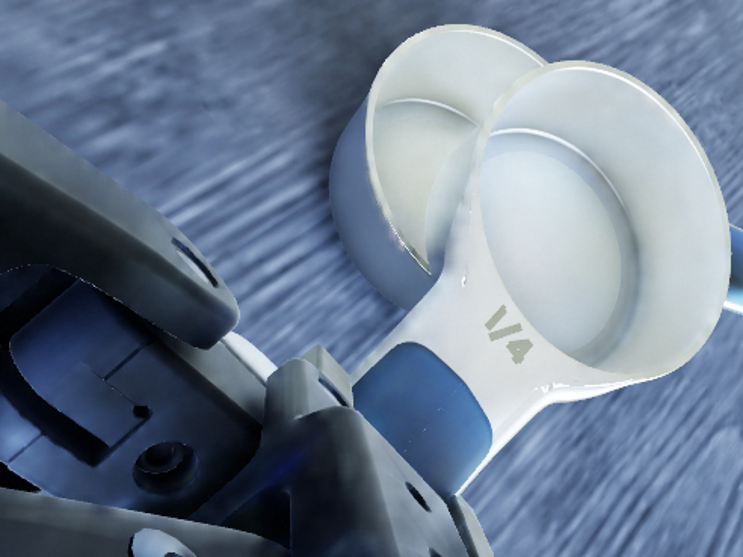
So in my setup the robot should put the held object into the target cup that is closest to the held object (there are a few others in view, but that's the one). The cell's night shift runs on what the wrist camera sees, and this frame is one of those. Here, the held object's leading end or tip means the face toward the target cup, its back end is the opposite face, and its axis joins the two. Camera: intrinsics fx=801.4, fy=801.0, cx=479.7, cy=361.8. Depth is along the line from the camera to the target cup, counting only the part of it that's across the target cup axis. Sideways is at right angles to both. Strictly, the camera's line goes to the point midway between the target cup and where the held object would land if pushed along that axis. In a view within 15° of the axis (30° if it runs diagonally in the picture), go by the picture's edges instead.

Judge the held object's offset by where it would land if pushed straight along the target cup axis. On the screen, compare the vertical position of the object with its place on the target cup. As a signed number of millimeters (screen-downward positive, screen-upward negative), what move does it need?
-19.7 mm
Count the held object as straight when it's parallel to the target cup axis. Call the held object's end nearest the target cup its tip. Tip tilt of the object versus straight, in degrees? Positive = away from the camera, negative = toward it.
+4°
